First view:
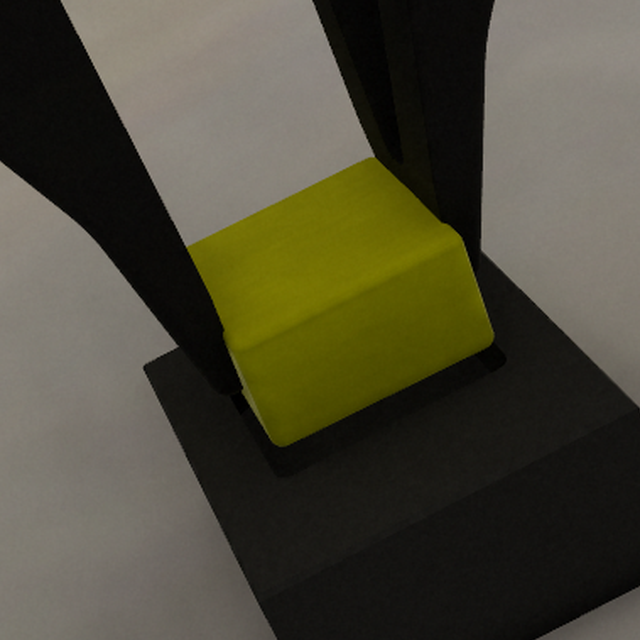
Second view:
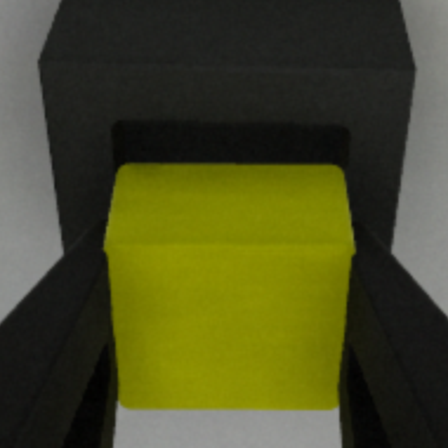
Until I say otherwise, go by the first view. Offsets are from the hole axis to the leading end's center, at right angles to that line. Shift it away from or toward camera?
Away

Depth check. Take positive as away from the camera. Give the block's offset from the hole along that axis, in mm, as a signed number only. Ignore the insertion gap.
-2.2
